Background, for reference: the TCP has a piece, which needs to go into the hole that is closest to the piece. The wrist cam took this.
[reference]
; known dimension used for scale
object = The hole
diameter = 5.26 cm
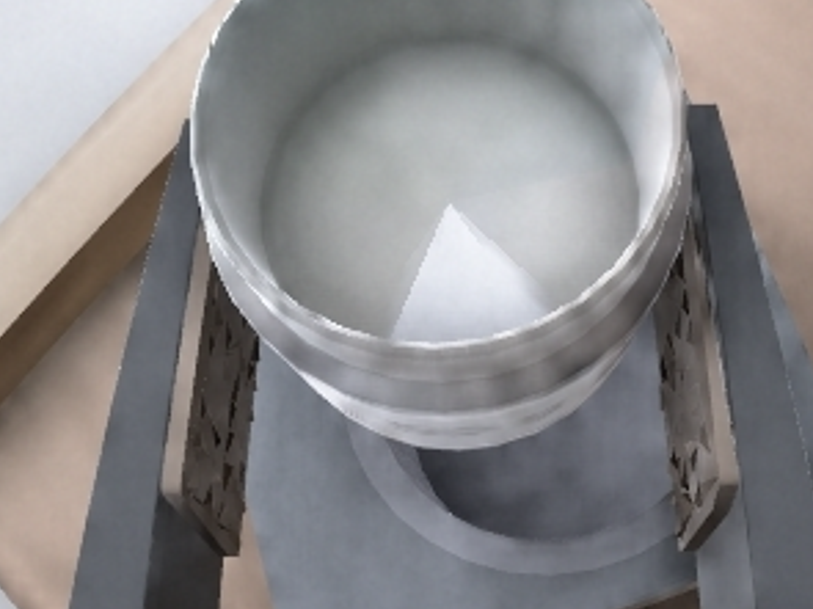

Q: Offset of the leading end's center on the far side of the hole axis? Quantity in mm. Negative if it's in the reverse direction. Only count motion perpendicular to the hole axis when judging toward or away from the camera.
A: 12
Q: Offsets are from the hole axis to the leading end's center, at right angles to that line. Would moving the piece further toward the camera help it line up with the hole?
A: Yes
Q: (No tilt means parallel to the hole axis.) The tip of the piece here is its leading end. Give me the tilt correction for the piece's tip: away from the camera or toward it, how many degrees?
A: Toward the camera, 7°
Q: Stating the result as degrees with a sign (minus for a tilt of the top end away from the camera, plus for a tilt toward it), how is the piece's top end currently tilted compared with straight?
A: +7°
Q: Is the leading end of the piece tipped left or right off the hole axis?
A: Left
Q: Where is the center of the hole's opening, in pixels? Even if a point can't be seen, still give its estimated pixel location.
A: x=546, y=362
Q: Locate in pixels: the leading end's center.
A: x=457, y=265
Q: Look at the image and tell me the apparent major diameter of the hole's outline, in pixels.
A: 356
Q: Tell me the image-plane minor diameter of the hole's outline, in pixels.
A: 337
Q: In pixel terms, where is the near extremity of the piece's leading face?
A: x=519, y=441
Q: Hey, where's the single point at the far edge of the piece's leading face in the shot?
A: x=402, y=105
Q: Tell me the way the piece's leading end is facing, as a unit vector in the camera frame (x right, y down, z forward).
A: [0.05, 0.40, 0.92]
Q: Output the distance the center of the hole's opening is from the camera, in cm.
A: 15.1 cm
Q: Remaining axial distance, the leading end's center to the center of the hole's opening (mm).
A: 19 mm
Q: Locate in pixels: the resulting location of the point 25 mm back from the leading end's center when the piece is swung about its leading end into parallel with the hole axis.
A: x=423, y=185
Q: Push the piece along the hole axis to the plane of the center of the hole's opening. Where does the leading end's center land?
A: x=477, y=308
